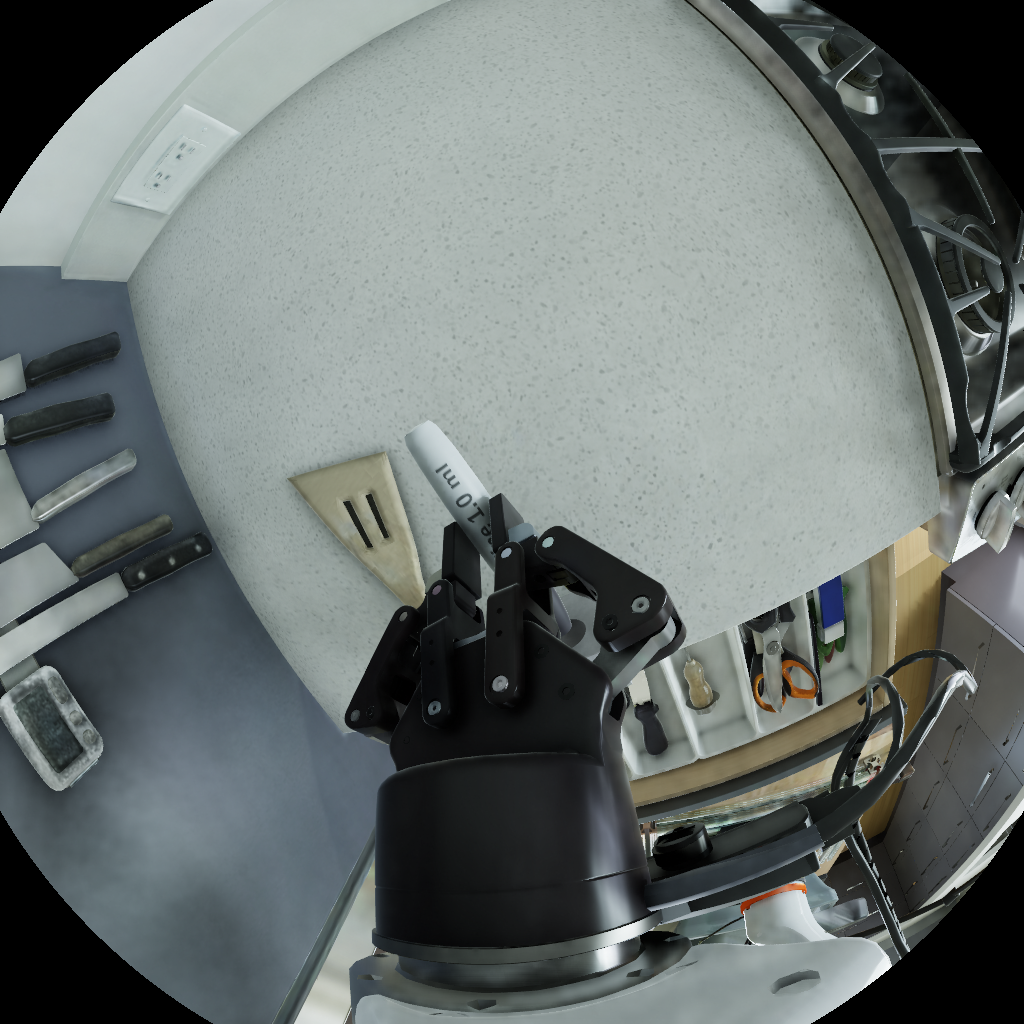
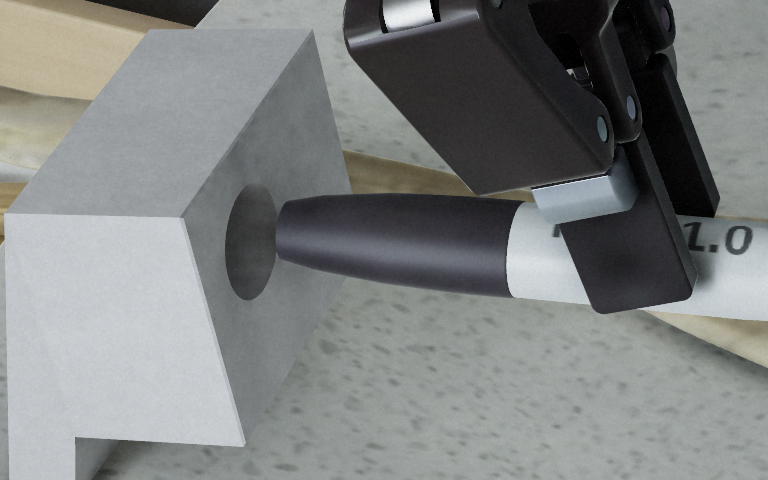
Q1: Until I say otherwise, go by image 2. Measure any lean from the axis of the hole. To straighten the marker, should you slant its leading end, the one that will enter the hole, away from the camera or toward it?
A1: away
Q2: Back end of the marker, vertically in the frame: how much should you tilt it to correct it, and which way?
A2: 2.9°, up
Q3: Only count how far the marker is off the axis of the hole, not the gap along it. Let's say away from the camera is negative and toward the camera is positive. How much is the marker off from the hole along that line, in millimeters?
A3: +3.5 mm
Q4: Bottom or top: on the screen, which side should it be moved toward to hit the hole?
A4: bottom
